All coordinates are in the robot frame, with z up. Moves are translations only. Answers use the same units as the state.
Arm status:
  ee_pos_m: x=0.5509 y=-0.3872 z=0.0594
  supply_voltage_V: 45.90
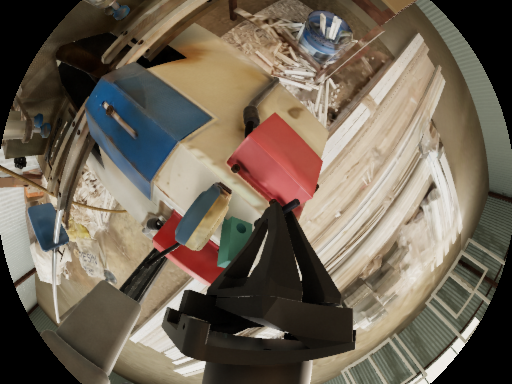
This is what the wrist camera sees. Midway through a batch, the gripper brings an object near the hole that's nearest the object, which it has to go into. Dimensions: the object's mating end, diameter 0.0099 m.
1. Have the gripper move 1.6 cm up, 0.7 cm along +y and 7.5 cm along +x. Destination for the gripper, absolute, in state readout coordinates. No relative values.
x=0.6259 y=-0.3802 z=0.0754

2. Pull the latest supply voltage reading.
45.90 V
